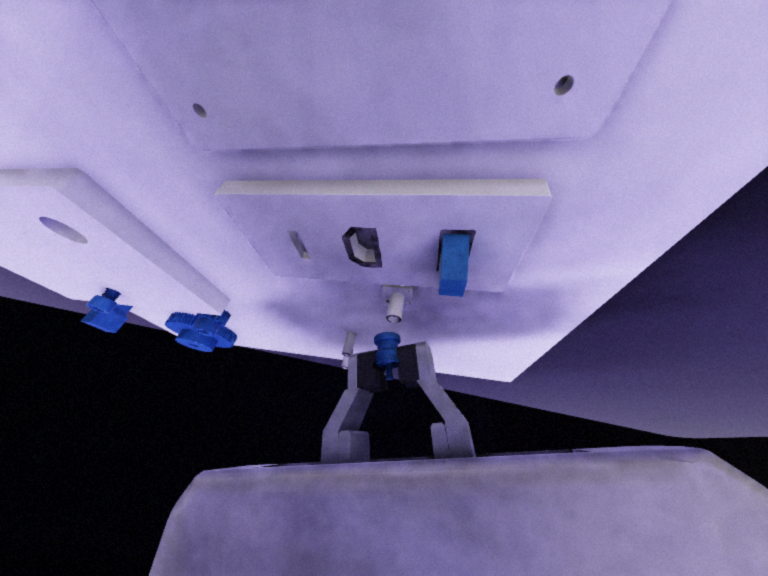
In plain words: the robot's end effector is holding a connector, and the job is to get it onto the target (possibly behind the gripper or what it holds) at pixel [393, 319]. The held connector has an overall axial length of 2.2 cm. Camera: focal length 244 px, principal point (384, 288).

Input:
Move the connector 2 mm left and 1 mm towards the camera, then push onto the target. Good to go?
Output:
Not yet. That move goes the wrong way. Tilt the connector's tail end 12° left, pivoting on its leading end. Move the connector 2 mm right and 1 mm towards the camera. Then guide it straight on.

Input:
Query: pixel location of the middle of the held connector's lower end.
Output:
(387, 336)

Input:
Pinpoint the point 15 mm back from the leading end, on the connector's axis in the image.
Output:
(388, 365)

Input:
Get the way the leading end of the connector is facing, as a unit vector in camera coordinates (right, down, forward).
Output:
[-0.05, -0.83, 0.55]

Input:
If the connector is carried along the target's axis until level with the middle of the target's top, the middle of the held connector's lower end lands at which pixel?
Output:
(390, 319)

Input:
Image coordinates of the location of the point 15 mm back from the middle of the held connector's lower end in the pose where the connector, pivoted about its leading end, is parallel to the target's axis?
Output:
(382, 365)

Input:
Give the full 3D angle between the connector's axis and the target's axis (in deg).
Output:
12
